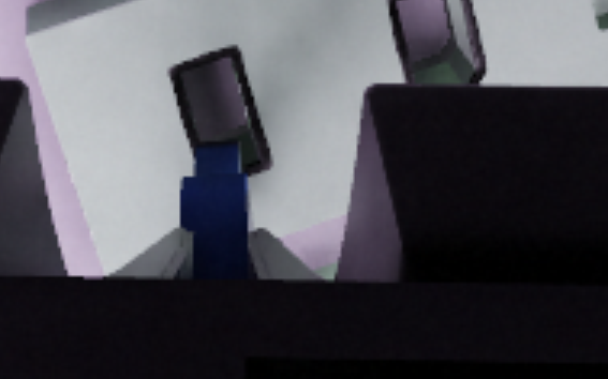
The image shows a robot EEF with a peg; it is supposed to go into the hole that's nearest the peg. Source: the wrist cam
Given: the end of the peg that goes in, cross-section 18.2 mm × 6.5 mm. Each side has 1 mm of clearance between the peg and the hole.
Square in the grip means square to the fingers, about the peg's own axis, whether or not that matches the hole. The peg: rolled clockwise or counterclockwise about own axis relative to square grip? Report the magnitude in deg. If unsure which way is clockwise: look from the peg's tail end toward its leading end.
Counterclockwise, 7°

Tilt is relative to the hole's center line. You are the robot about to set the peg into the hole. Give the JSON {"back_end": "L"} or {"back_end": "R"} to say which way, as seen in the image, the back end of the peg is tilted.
{"back_end": "L"}

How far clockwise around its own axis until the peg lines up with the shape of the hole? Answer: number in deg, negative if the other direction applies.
-8

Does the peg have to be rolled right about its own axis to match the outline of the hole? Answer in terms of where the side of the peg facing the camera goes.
No

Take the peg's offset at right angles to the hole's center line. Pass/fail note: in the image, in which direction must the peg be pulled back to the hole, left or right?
Right

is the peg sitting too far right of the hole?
no

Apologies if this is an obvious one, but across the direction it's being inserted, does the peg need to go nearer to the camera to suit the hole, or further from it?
nearer

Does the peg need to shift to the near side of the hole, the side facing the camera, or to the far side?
near
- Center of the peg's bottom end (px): [223, 190]
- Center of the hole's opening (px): [221, 118]
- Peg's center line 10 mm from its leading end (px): [221, 241]
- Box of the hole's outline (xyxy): [178, 55, 262, 181]
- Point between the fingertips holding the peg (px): [217, 254]
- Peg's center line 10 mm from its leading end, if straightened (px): [236, 236]
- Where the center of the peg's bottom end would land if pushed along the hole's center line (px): [217, 169]
